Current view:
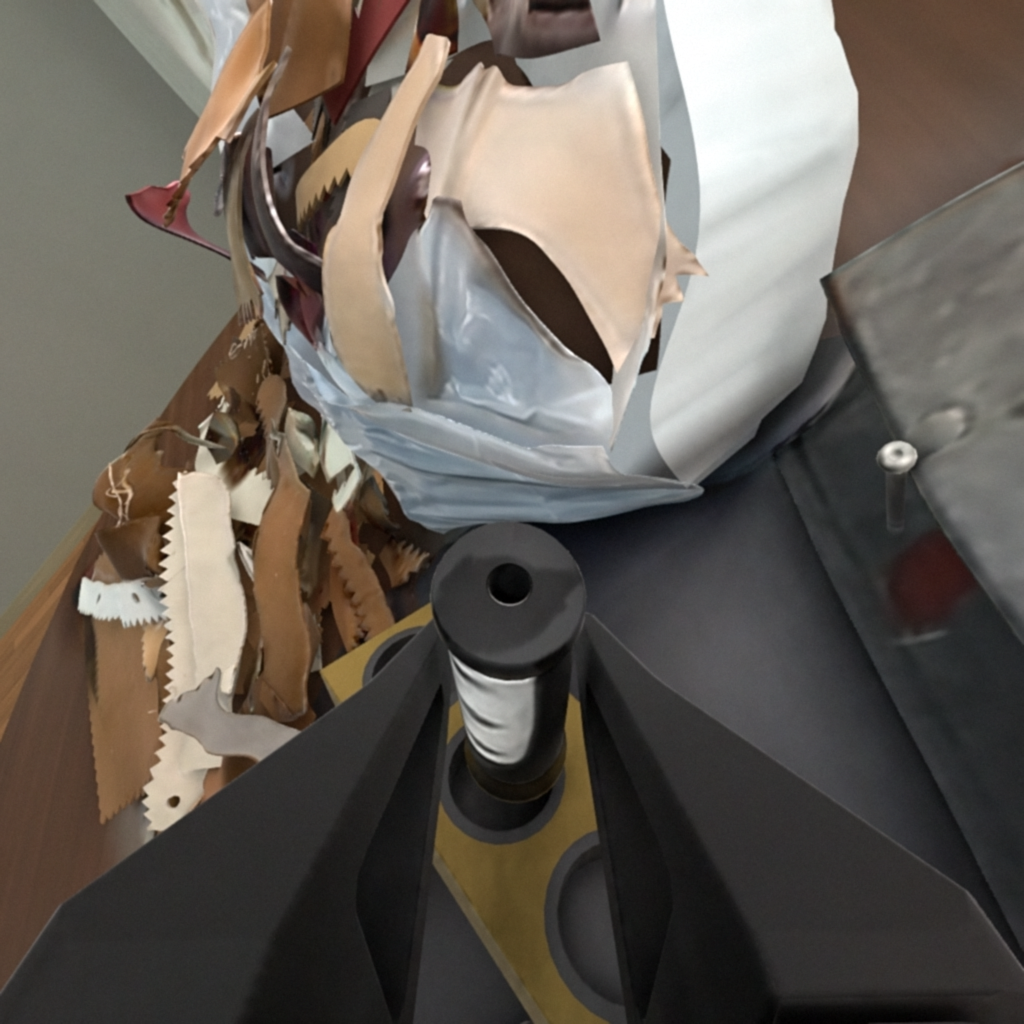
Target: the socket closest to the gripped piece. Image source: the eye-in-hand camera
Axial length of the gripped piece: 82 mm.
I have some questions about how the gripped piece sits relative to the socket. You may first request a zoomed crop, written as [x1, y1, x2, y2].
[250, 370, 750, 870]
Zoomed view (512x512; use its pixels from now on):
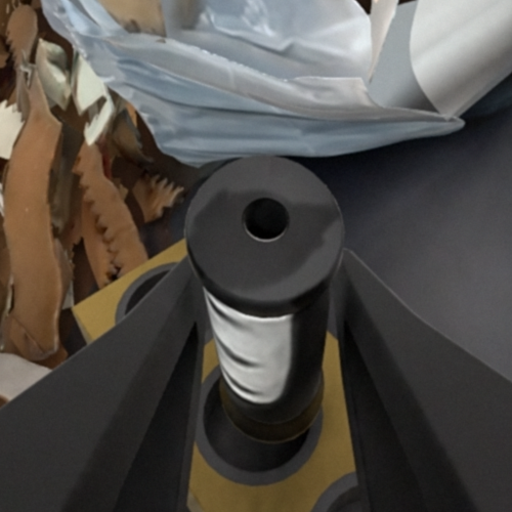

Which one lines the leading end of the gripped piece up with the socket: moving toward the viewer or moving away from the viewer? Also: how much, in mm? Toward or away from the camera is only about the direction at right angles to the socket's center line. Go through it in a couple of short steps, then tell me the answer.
Leading end at [272, 386], socket at [257, 410]
Gap along the axis ≈ 11.3 mm
Pushed straight in, it lands at [272, 404]
Its miss has a component of 4.5 px away from the viewer
Scale that way ≈ 3.53 px/mm
Offset = 4.5 / 3.53 = 1.3 mm
Answer: toward, 1.3 mm

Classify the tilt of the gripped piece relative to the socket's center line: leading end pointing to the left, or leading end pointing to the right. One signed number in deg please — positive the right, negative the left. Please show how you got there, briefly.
Leading end at [272, 386]
50 mm back along its center line: [269, 307]
If it were straight, that would be at [269, 277]
The difference has a component of 1.8 px to the left
At about 4.72 px/mm, that's 1.8 / 4.72 = 0.4 mm
Its back end leans asin(0.4 / 50) = 0° that way
Answer: 0

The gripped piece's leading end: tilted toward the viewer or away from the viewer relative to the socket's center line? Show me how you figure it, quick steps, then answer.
Leading end at [272, 386]
50 mm back along its center line: [269, 307]
If it were straight, that would be at [269, 277]
The difference has a component of 28.5 px toward the viewer
At about 4.04 px/mm, that's 28.5 / 4.04 = 7.1 mm
Its back end leans asin(7.1 / 50) = 8° that way, so its leading end points away from the viewer
Answer: away
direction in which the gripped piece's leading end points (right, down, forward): [0.02, 0.67, 0.74]
